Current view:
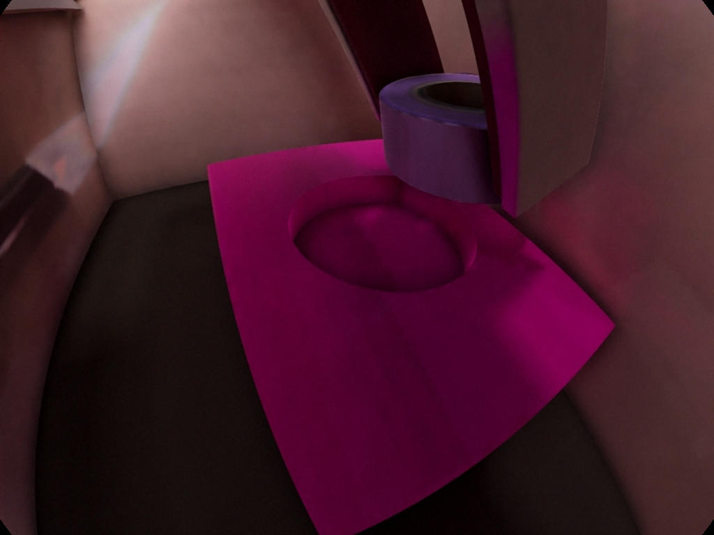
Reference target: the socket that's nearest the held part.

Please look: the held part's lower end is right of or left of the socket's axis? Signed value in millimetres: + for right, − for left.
17

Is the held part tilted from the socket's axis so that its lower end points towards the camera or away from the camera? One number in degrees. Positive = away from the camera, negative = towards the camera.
8

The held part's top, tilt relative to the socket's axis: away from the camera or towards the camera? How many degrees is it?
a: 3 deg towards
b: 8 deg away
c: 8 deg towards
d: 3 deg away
c

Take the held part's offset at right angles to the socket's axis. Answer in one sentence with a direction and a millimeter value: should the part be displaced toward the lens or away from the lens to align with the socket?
It should be displaced 15 mm toward the lens.

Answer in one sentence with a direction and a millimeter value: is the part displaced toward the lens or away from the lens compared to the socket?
It is displaced 15 mm away from the lens.

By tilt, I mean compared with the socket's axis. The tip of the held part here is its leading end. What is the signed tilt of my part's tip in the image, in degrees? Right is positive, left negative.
10°

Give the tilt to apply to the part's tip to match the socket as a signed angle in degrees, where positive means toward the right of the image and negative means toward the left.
-10°
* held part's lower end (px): [467, 151]
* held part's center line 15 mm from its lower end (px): [471, 99]
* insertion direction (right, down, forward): [-0.08, 0.72, 0.69]
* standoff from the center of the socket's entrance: 17 mm
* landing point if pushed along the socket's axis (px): [452, 205]
